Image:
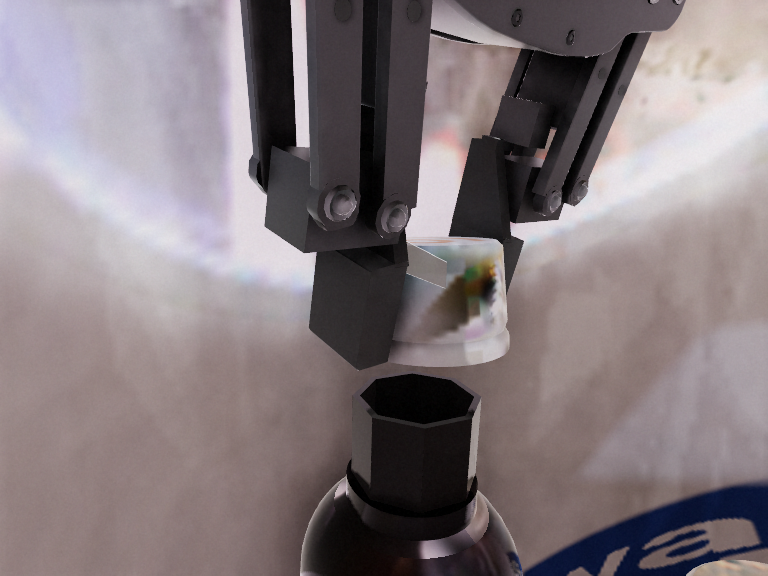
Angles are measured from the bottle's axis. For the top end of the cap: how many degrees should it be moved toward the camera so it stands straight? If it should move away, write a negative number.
+3°

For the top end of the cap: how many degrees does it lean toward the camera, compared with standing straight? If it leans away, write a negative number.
-3°

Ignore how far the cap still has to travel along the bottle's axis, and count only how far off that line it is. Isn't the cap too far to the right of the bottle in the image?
Yes

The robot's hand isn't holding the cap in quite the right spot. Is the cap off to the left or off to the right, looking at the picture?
It's off to the right.

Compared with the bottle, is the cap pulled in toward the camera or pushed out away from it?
Pushed out

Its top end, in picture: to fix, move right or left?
right

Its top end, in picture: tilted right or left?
left
